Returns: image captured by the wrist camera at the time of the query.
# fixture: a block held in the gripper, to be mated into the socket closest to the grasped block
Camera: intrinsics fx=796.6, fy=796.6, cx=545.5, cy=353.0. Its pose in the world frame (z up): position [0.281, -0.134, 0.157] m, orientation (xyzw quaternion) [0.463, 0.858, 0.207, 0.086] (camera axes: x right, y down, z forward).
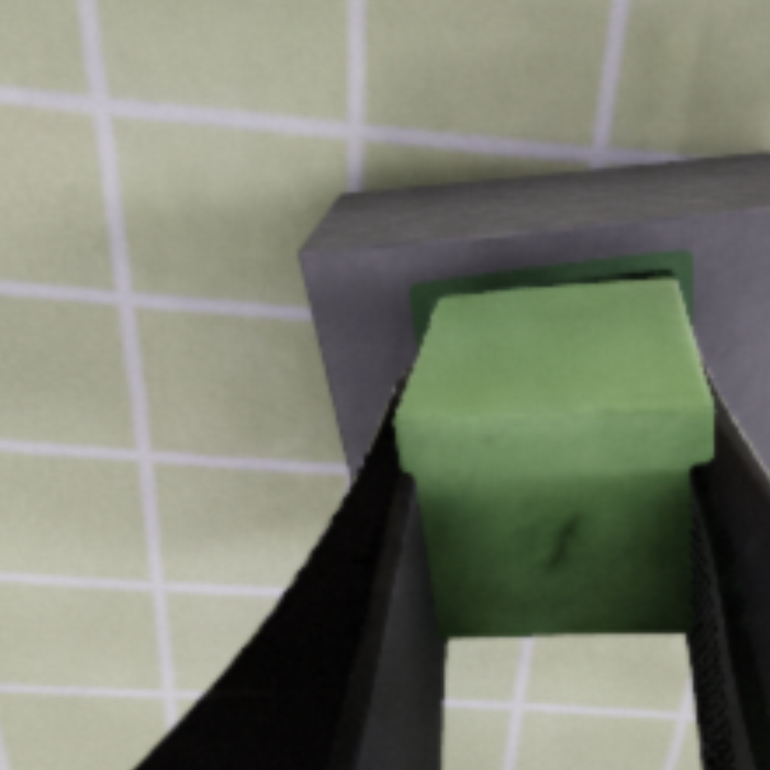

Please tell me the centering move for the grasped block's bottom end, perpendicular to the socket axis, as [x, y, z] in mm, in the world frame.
[5.2, 3.8, 0.0]

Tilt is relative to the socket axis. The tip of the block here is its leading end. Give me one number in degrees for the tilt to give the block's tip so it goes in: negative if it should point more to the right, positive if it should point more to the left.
+4°

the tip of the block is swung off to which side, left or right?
right

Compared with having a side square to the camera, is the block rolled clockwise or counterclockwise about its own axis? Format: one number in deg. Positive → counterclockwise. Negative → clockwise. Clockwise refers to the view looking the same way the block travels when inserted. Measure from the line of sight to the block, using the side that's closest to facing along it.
3

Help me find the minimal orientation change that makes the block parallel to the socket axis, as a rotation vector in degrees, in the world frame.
[-3, -2, 0]

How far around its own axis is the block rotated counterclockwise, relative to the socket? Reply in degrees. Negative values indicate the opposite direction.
-1

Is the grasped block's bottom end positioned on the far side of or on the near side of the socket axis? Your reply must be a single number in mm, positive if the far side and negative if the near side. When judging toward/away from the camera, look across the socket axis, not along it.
-6.4

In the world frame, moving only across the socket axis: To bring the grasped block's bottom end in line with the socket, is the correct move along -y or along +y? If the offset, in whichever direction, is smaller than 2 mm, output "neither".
+y
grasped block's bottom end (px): [561, 390]
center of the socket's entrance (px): [558, 389]
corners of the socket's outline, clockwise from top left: [423, 292], [674, 268], [677, 474], [456, 495]
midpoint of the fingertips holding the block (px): [558, 393]
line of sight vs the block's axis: 28°
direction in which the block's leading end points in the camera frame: [0.02, -0.43, 0.90]
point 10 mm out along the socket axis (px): [562, 419]
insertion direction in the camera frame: [-0.04, -0.44, 0.90]
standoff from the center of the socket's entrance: 12.0 mm
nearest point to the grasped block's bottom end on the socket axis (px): [562, 425]
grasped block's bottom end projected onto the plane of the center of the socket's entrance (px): [557, 356]
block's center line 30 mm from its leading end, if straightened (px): [577, 508]
